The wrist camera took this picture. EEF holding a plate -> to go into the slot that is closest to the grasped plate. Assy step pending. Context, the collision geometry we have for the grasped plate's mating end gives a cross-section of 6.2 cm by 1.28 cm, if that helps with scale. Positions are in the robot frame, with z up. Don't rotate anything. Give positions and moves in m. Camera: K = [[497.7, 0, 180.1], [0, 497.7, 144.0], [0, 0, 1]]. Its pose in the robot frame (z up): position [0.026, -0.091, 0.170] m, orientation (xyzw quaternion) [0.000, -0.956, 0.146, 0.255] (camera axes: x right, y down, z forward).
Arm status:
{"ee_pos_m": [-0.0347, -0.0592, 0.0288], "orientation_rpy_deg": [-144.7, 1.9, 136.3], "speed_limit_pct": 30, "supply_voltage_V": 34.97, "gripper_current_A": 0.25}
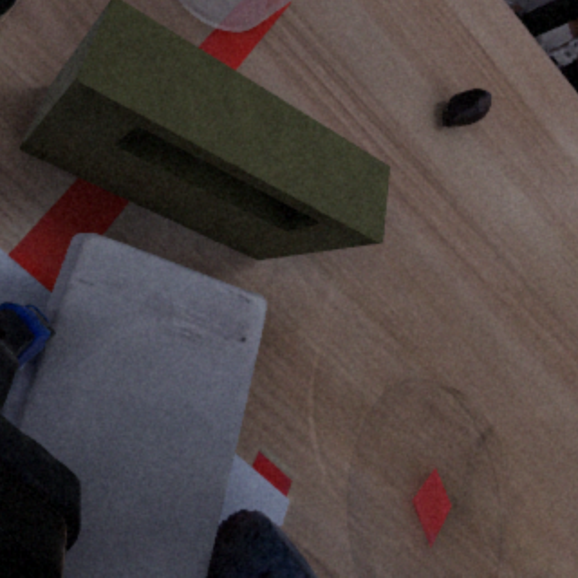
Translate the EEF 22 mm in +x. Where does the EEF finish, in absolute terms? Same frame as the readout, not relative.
[-0.0127, -0.0592, 0.0288]
